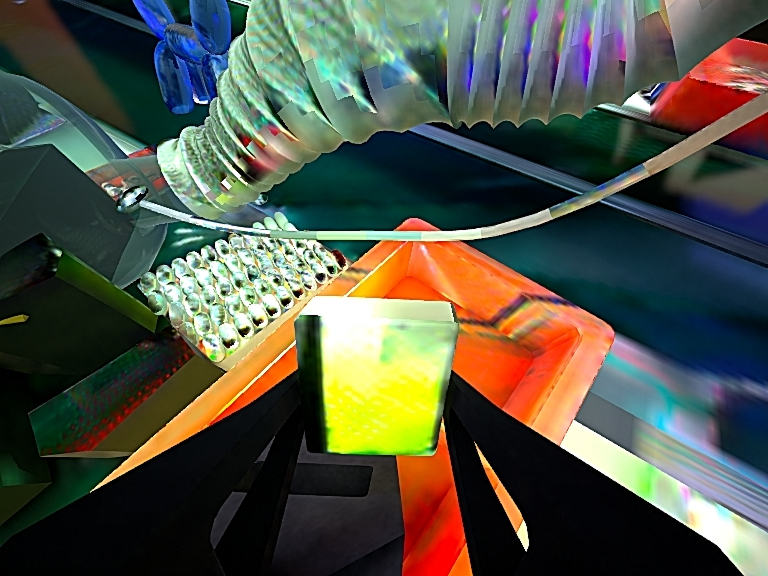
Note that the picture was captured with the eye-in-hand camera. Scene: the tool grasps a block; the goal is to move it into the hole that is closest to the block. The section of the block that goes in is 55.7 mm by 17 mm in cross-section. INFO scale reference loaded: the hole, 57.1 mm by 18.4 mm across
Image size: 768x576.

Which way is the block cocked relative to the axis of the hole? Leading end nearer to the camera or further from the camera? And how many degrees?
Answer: 22 degrees further
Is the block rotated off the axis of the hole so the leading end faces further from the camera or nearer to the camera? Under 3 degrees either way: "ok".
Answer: Further
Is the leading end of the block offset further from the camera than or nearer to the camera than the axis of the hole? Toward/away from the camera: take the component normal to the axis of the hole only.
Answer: Nearer
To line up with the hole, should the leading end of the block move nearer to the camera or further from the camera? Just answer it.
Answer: Further
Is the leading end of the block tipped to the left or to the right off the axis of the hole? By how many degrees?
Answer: 3 degrees right
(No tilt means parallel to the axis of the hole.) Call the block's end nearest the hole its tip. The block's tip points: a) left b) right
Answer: b
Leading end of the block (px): (374, 437)
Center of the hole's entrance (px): (307, 477)
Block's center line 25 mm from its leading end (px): (377, 394)
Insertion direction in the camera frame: [-0.07, 1.00, 0.04]
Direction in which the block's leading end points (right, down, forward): [-0.06, 0.91, 0.40]
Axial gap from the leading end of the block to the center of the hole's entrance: 20.1 mm
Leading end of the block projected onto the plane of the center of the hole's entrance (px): (371, 482)
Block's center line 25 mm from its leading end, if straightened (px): (378, 381)
